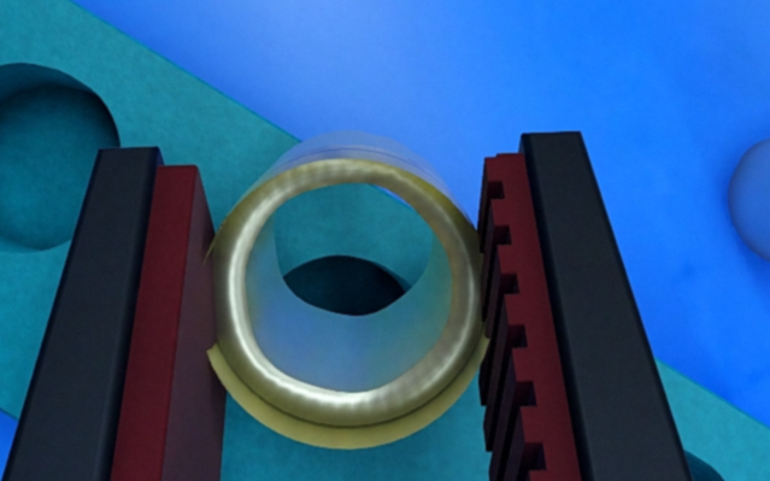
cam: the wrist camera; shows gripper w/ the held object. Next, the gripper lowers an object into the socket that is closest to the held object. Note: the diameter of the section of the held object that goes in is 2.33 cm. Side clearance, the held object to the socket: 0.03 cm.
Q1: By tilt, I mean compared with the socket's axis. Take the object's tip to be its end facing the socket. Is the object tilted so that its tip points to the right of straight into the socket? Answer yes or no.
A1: yes
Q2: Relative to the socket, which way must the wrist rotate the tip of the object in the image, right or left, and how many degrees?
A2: Left, 5 degrees
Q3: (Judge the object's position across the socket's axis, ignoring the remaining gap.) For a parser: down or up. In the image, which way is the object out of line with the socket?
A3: up
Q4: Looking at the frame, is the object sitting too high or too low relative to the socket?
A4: Too high
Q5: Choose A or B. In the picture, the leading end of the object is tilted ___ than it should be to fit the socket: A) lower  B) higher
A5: B
